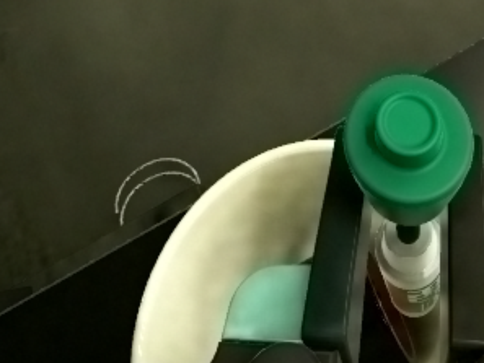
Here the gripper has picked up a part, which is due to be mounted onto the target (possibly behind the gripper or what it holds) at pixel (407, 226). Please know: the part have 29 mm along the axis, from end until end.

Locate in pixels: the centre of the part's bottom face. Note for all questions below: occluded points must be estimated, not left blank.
(407, 176)
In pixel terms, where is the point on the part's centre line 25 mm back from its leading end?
(408, 125)
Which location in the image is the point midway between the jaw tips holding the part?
(409, 157)
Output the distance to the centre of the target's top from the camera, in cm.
13.0 cm
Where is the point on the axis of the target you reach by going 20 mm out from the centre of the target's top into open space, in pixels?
(398, 218)
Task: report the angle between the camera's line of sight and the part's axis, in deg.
15°
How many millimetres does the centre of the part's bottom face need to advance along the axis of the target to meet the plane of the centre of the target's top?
Hard to tell from nearly end-on: about 24 to 38 mm. A side view would settle it.
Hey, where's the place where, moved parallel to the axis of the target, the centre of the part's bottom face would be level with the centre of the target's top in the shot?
(416, 194)
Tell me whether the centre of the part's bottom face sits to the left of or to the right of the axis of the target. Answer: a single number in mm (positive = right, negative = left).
2.0
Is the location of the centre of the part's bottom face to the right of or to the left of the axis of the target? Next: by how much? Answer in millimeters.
right, 2.0 mm
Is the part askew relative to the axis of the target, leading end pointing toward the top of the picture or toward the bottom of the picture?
down
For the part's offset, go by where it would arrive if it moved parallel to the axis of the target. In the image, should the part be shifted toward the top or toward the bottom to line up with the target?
Toward the bottom
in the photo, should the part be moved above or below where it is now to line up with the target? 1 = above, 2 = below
2
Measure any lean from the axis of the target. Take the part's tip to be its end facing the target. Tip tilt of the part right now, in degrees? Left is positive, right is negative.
+5°
